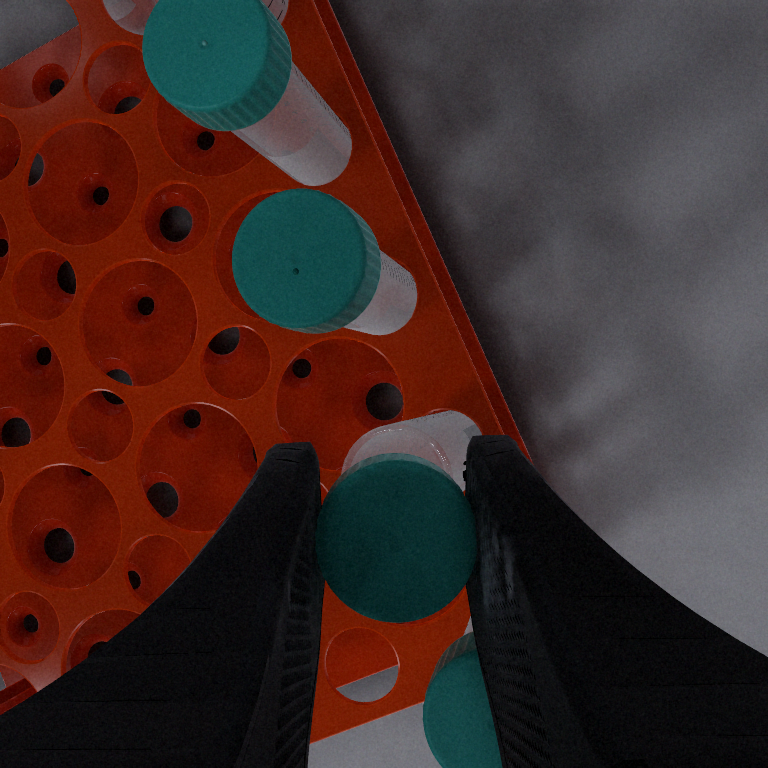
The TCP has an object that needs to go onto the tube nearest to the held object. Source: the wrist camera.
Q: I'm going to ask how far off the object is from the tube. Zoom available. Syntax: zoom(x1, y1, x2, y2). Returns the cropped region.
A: zoom(220, 300, 580, 660)
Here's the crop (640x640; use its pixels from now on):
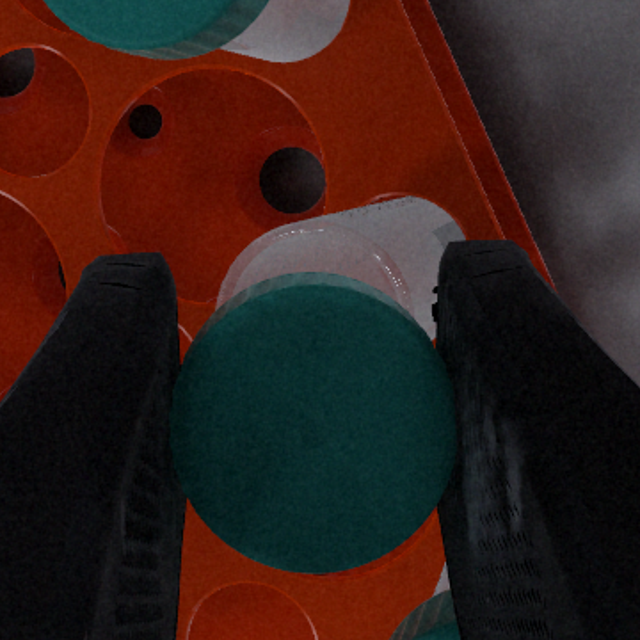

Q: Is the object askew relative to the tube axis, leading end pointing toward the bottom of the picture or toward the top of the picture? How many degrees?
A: 0°

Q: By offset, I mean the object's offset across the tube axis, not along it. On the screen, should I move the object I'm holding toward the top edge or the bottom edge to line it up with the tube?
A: top

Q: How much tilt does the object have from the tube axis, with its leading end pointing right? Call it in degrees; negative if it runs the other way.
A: -12

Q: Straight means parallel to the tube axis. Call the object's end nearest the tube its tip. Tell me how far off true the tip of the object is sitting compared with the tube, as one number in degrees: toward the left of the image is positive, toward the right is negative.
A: 12°
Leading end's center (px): (311, 407)
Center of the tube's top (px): (313, 322)
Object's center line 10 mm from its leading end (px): (314, 429)
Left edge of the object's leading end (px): (174, 407)
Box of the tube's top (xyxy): [214, 220, 414, 423]
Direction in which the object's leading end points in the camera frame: [-0.01, 0.01, 1.00]
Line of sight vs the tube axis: 12°

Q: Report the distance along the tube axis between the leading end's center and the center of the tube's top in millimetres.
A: Can't tell exactly when looking along the axis: probably 0 to 9 mm. A look from the side would help.
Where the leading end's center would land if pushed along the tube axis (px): (322, 397)
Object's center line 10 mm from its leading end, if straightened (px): (285, 429)
